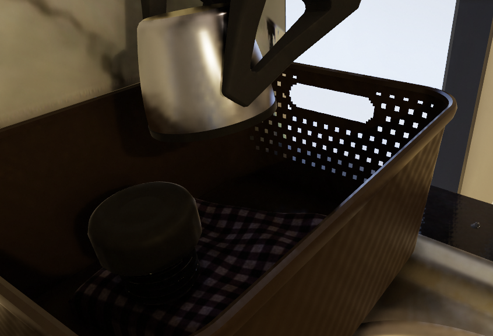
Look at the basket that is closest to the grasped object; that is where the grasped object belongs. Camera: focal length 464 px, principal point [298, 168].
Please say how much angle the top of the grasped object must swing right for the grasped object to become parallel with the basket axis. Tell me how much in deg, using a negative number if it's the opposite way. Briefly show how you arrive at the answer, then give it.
Lower end at [214, 118]
50 mm back along its center line: [190, 17]
If it were straight, that would be at [205, 17]
The difference has a component of 15.3 px left
At about 2.2 px/mm, that's 15.3 / 2.2 = 7.0 mm
Its top leans asin(7.0 / 50) = 8° that way, so its lower end points right
=> 8
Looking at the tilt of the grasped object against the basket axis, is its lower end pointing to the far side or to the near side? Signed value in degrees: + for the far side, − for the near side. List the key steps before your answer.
If it were straight, the grasped object would be seen about 67° from end-on
It's seen about 74° from end-on
Its top leans 74 - 67 = 7° to the far side, so its lower end points to the near side
=> -7
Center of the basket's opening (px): [213, 131]
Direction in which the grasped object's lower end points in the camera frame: [0.15, 0.90, 0.41]
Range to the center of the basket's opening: 24.3 cm
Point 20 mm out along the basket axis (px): [210, 94]
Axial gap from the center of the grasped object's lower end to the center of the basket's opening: 6.0 mm
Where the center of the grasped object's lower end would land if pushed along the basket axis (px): [215, 128]
